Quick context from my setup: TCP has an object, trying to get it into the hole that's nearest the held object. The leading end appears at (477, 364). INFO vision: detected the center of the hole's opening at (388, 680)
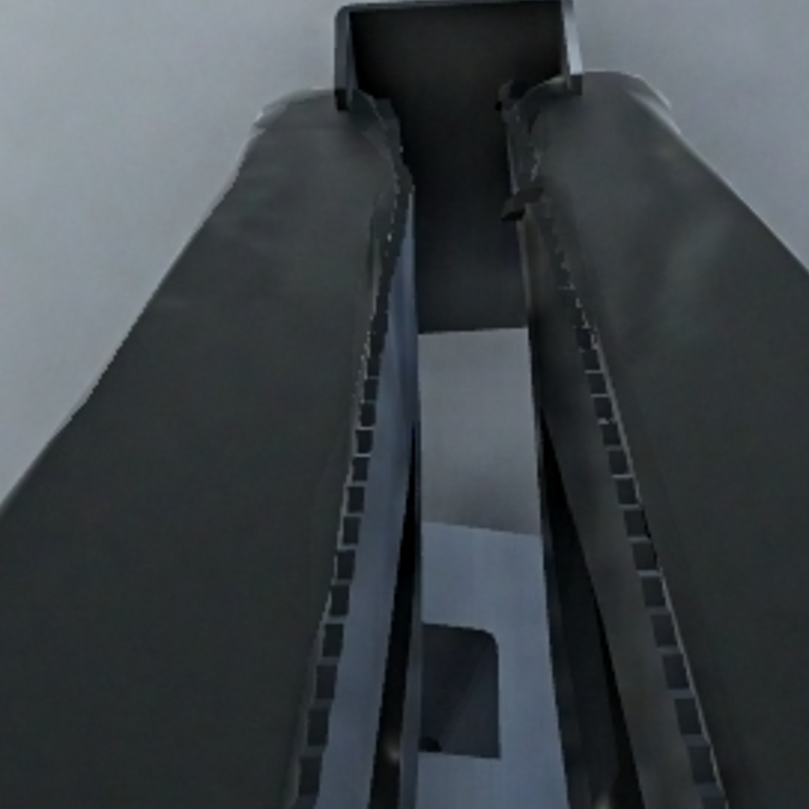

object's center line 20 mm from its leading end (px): (456, 57)

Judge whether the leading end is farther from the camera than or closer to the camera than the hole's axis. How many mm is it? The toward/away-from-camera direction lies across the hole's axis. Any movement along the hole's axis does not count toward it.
farther, 9.1 mm
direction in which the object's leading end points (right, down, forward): [0.05, 0.71, 0.70]
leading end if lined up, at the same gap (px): (454, 531)
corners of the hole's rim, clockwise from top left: (280, 605), (497, 631), (500, 759), (269, 734)

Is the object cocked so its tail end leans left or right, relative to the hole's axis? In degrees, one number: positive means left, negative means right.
+15

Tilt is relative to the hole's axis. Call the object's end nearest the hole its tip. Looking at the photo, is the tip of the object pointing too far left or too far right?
It's pointing too far right.
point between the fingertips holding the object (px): (466, 180)
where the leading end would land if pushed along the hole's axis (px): (414, 520)

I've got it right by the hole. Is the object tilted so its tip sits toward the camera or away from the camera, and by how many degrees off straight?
Tip away from the camera, 6°

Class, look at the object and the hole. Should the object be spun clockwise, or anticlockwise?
clockwise

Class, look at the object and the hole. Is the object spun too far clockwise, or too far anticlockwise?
anticlockwise
